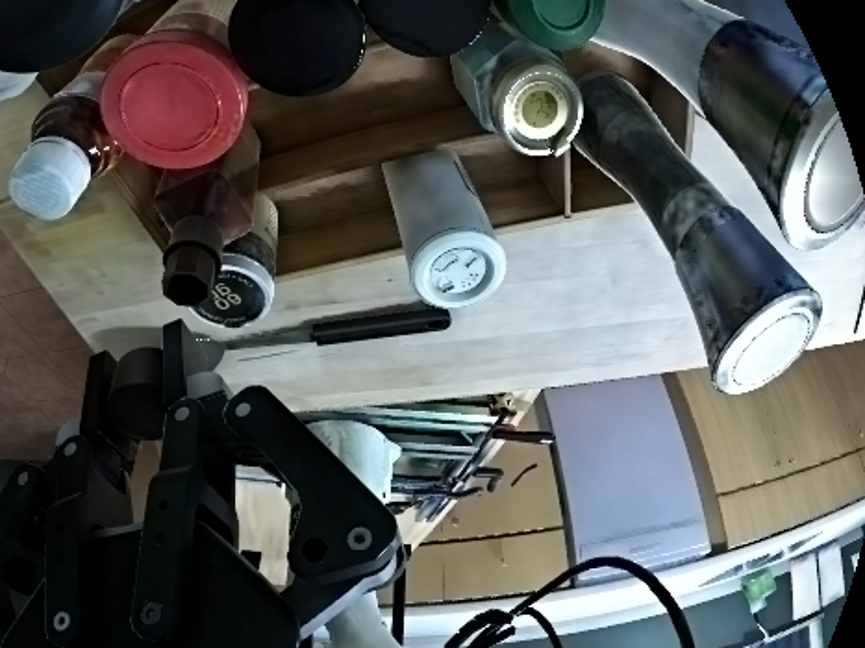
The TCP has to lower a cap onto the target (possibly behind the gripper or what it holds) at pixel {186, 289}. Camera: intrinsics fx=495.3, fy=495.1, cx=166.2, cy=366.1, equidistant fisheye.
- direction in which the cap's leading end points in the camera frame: [0.07, -0.63, 0.78]
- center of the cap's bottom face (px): [151, 375]
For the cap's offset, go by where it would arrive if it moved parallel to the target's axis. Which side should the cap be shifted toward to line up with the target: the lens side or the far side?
the lens side
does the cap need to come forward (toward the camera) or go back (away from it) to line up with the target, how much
forward, 3.0 mm
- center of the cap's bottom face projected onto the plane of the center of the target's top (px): [172, 291]
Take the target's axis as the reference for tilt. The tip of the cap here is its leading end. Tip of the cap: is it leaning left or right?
Left.
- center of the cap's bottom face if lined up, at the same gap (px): [167, 374]
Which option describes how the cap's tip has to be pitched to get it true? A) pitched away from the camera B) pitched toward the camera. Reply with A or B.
B
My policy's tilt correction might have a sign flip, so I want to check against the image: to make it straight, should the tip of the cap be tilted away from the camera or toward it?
The tip should be tilted toward the camera.
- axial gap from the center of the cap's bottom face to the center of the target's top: 43.2 mm
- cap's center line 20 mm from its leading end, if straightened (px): [139, 423]
